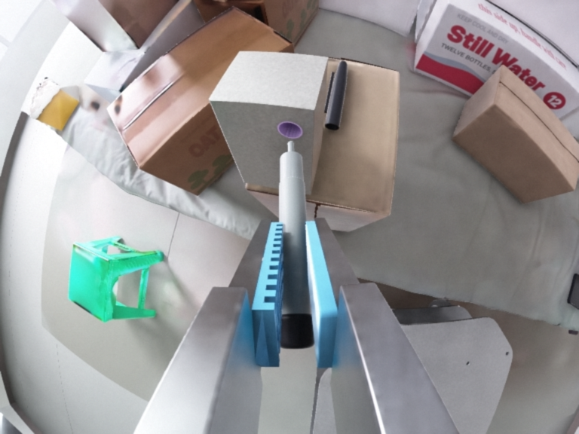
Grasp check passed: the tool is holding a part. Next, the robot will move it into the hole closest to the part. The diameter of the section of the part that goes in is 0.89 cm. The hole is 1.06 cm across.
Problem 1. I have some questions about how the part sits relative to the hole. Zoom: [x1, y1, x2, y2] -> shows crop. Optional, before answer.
[200, 90, 330, 220]
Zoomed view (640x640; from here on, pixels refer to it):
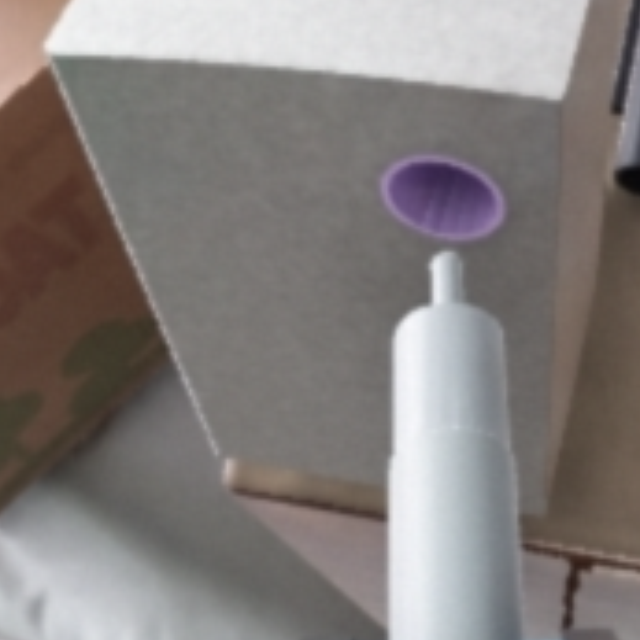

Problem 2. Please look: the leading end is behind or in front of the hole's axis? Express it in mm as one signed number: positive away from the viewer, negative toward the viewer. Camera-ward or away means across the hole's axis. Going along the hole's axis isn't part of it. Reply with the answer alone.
-4.4

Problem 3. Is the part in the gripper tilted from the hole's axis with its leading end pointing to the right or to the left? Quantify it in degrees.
left, 13°

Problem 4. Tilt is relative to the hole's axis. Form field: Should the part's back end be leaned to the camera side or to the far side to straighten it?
The back end should be leaned 9° to the far side.
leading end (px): (446, 255)
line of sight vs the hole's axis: 51°
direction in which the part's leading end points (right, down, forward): [-0.02, -0.90, 0.44]
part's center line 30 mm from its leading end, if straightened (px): (357, 561)
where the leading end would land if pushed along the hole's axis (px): (470, 176)
